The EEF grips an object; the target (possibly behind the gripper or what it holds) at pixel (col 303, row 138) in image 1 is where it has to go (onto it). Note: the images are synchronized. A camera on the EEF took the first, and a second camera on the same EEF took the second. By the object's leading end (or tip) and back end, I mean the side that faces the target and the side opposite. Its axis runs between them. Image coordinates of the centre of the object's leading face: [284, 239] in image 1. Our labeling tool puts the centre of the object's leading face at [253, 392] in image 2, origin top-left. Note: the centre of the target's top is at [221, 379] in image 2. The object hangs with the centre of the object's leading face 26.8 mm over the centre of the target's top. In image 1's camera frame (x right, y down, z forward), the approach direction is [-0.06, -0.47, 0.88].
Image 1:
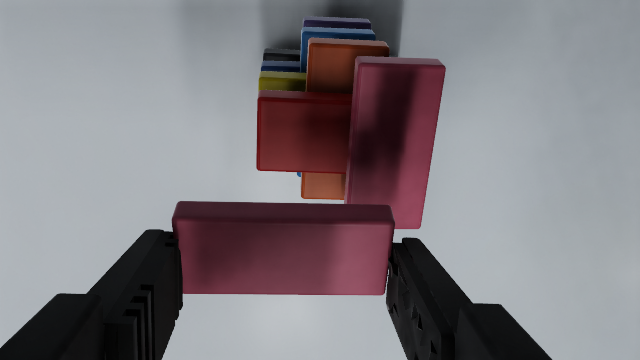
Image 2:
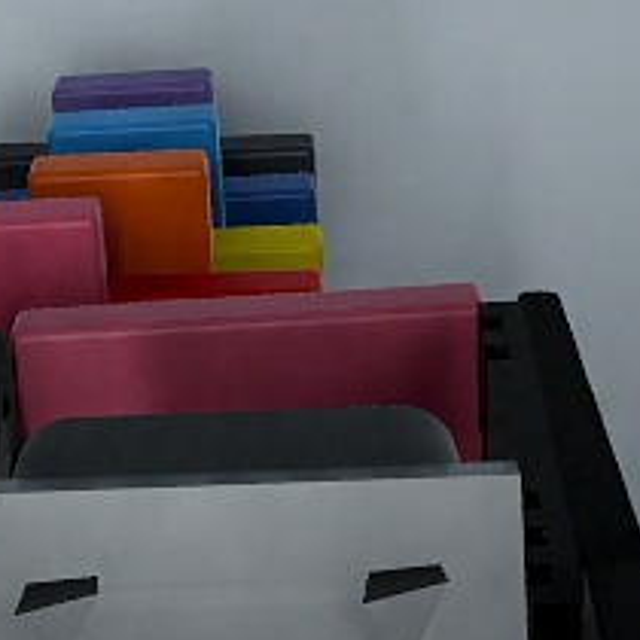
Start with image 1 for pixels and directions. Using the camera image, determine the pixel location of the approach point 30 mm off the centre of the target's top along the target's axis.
[307, 200]

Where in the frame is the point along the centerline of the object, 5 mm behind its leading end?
[284, 254]

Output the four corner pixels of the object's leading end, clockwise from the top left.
[176, 198], [391, 202], [381, 275], [184, 273]

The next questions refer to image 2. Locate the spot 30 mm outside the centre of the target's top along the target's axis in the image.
[215, 521]

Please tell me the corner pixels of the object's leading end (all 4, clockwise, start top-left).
[15, 307], [478, 278], [488, 476], [34, 503]

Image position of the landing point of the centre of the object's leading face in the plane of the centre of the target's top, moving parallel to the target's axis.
[254, 278]

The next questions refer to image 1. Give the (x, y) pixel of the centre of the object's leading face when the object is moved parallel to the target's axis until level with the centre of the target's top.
[284, 179]

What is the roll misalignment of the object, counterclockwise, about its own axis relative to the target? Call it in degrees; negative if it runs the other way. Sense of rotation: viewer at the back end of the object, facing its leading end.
+2

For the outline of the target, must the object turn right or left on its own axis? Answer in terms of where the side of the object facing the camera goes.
Right

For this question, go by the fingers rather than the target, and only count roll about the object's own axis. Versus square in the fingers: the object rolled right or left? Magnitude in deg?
Left, 1°

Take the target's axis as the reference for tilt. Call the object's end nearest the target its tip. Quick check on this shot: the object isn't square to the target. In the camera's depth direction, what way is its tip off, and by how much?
Toward the camera, 4°

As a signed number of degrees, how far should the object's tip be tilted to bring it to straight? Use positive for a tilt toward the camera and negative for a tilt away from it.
-4°

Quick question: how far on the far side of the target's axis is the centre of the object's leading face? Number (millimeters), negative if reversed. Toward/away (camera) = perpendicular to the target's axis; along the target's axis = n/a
+11.2

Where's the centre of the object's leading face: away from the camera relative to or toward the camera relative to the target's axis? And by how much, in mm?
Away, 11.2 mm

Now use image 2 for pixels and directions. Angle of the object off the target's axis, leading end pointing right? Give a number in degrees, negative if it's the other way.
-1
